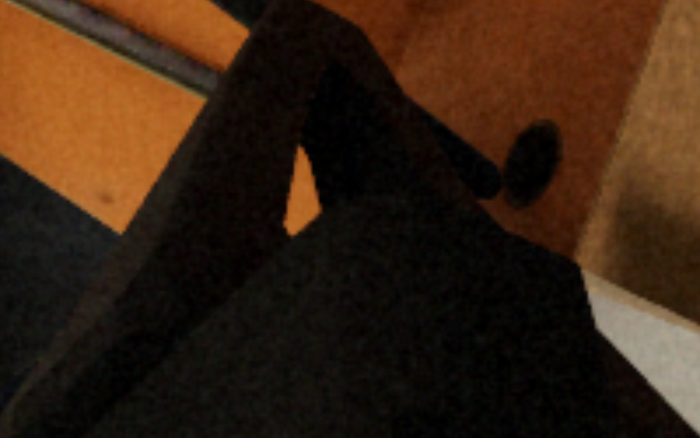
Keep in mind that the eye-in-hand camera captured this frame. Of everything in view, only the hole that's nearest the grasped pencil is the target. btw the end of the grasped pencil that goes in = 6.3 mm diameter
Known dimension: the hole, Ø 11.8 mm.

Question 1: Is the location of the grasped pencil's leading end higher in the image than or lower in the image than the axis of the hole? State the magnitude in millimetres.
lower, 5.8 mm
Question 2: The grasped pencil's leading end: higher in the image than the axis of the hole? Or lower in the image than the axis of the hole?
lower
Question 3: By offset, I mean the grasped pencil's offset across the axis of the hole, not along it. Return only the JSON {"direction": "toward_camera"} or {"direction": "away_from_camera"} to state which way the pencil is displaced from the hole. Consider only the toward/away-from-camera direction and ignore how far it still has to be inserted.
{"direction": "away_from_camera"}
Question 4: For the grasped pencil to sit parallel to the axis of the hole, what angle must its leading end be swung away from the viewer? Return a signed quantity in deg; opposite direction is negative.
+11
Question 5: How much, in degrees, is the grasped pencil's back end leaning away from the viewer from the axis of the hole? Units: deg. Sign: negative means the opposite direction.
+11
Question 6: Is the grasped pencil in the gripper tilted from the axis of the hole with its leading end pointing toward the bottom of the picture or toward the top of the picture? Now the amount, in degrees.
down, 10 deg
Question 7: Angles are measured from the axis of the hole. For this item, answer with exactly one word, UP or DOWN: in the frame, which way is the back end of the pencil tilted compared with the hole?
UP
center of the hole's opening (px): (531, 163)
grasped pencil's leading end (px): (495, 189)
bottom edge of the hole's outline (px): (513, 201)
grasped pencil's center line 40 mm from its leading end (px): (284, 28)
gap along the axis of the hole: 2.4 mm
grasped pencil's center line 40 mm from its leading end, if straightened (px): (269, 77)
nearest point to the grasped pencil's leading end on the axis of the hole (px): (519, 156)
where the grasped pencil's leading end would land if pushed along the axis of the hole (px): (508, 195)
